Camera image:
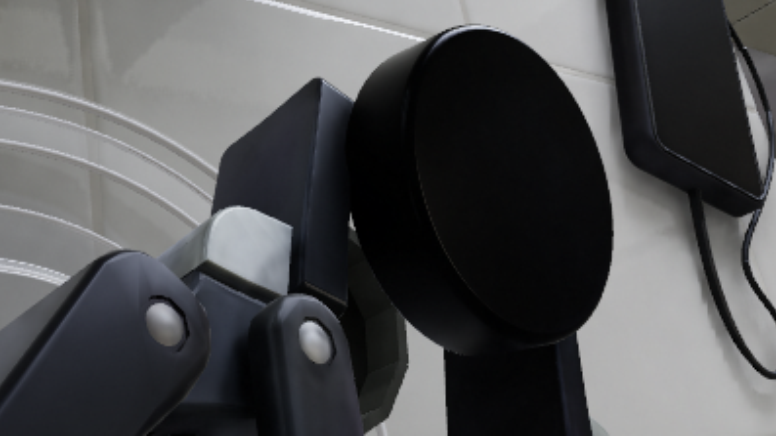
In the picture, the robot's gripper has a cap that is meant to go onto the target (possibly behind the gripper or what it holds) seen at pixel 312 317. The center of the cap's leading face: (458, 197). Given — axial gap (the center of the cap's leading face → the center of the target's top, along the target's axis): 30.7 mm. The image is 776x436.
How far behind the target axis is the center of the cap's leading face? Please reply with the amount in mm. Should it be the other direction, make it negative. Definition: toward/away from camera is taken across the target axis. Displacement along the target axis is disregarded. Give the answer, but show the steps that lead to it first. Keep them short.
Leading end at (458, 197), target at (312, 317)
Gap along the axis ≈ 30.7 mm
Pushed straight on, it lands at (332, 267)
Its miss has a component of 40.3 px away from the viewer
Scale that way ≈ 4.8 px/mm
Offset = 40.3 / 4.8 = 8.4 mm
Answer: 8.4

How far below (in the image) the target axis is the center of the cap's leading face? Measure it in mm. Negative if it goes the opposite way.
-5.6

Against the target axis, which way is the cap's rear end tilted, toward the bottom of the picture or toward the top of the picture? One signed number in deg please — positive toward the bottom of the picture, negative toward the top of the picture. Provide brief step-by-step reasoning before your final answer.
Leading end at (458, 197)
10 mm back along its center line: (512, 179)
If it were straight, that would be at (507, 170)
The difference has a component of 10.4 px toward the bottom of the picture
At about 7.24 px/mm, that's 10.4 / 7.24 = 1.4 mm
Its rear end leans asin(1.4 / 10) = 8° that way, so its leading end points toward the top of the picture
Answer: 8

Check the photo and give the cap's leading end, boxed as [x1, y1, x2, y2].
[342, 49, 554, 357]
